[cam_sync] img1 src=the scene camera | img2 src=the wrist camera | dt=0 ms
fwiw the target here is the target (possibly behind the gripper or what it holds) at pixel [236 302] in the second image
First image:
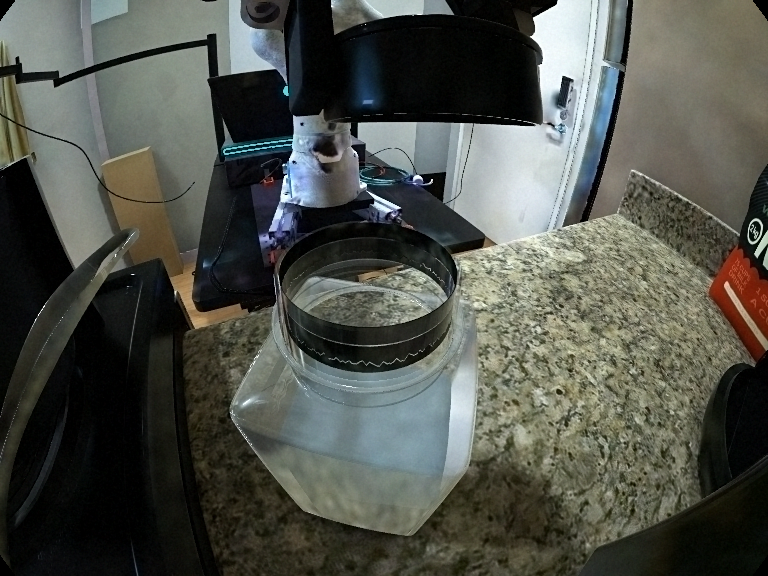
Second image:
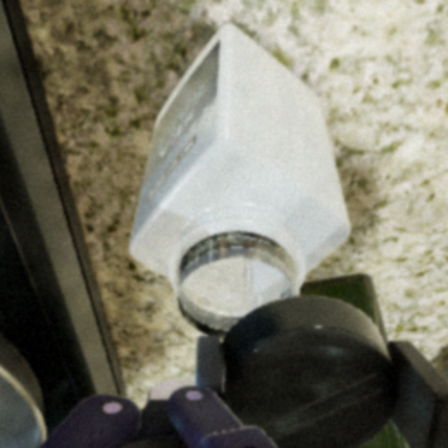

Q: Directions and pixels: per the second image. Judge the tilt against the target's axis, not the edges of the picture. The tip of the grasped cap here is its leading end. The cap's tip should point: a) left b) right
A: b
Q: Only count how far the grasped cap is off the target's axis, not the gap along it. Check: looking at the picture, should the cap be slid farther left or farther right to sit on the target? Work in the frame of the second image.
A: Farther left
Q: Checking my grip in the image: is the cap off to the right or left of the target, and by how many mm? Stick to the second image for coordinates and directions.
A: Right, 21 mm
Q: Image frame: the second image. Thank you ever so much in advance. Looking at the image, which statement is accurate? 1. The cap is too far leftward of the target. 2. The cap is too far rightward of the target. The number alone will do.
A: 2
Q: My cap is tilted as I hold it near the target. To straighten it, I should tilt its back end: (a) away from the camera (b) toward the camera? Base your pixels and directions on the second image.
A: a
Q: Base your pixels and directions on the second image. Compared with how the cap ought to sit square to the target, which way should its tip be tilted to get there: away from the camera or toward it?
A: Toward it
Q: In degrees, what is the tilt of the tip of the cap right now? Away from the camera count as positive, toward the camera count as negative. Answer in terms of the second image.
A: +11°
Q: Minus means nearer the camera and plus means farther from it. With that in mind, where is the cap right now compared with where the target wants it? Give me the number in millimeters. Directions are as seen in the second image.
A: -5 mm
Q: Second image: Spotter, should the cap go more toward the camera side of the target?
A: No
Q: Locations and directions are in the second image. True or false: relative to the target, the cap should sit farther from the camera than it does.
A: True
